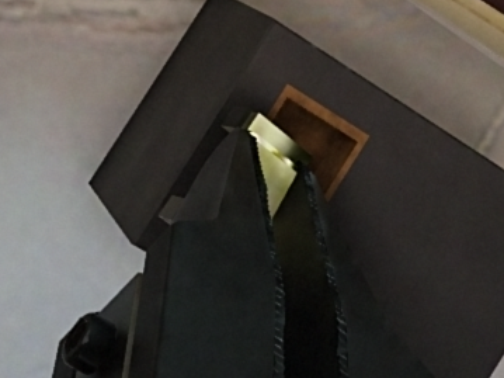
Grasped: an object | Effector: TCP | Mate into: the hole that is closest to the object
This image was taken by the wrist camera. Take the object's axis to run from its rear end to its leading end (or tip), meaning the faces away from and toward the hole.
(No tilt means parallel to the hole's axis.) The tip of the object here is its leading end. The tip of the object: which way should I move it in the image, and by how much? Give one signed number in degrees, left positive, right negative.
-7°

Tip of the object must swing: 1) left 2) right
2

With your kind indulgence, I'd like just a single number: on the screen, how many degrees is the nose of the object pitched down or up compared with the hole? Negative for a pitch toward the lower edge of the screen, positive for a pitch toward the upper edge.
-9°

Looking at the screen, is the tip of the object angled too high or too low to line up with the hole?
Too low

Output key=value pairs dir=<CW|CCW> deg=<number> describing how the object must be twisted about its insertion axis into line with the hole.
dir=CCW deg=7

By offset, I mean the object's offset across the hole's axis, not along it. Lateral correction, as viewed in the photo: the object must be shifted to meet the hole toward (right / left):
Right

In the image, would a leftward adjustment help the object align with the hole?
No

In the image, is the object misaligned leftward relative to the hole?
Yes
